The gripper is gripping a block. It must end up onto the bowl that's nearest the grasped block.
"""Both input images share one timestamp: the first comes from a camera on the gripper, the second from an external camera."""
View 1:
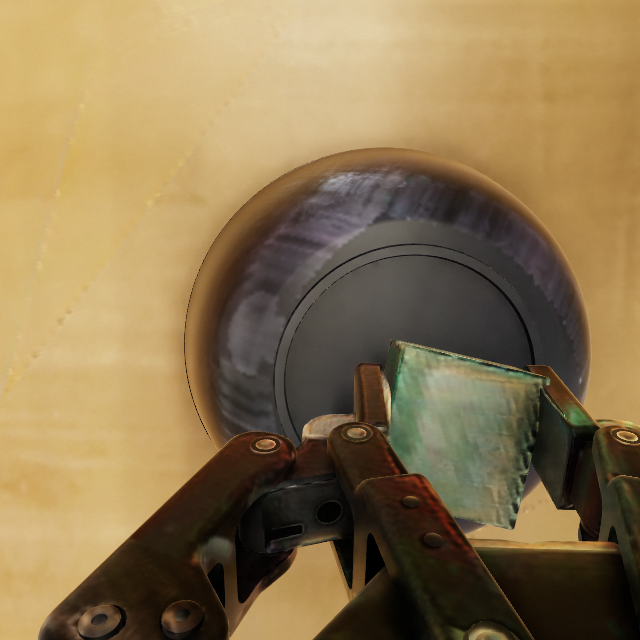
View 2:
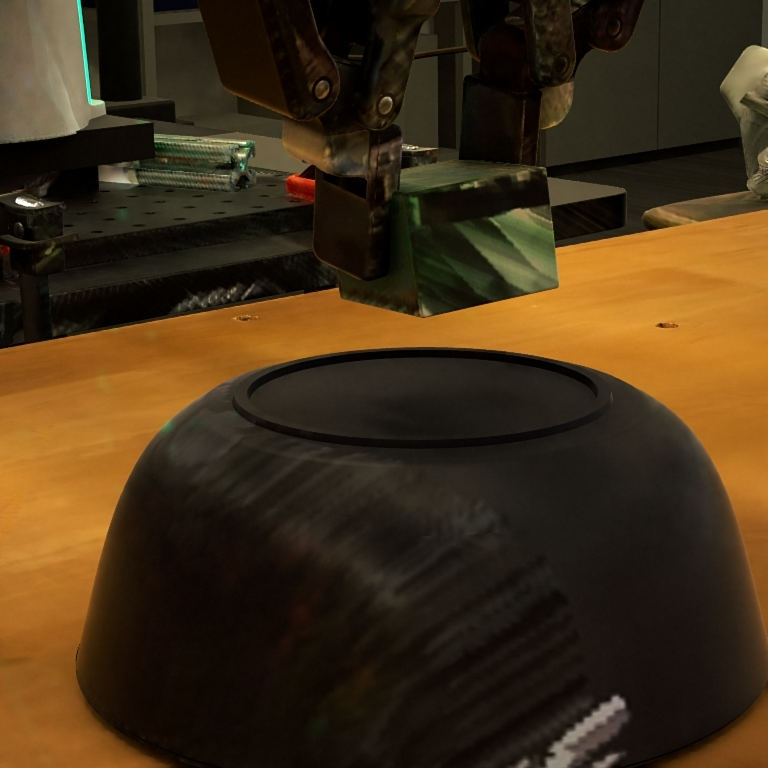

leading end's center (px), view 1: [437, 417]
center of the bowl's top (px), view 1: [406, 380]
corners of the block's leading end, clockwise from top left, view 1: [390, 338], [516, 366], [484, 496], [360, 468]
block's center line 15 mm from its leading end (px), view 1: [447, 429]
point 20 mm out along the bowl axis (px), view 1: [418, 396]
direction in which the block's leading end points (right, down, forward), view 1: [0.02, -0.05, 1.00]
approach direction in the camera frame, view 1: [-0.04, -0.14, 0.99]
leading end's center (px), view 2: [448, 294]
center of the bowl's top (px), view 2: [419, 397]
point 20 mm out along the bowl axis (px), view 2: [418, 316]
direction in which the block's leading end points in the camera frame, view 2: [0.12, 0.97, 0.22]
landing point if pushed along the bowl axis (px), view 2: [448, 398]
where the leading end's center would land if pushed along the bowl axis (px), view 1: [420, 395]

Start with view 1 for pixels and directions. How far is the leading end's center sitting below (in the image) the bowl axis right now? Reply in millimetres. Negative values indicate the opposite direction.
+5.0

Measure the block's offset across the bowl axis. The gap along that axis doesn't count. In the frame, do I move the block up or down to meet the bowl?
up

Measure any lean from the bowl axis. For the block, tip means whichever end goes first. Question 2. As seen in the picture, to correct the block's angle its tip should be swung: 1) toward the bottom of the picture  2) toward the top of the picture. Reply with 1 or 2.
2

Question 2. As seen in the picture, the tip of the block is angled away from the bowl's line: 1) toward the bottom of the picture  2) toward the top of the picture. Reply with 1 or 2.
1

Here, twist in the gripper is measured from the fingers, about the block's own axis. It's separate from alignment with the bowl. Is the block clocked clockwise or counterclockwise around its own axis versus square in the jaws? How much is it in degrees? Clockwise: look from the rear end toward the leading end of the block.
11° clockwise

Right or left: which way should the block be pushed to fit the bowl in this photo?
It should be pushed to the left.

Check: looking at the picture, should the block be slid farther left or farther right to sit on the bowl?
Farther left

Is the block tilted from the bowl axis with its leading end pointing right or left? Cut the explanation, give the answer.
right

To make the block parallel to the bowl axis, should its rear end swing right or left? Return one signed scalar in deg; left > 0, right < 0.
-3

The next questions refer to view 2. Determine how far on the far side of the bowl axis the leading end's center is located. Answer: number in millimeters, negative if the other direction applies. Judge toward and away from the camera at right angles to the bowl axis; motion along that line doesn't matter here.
-0.4
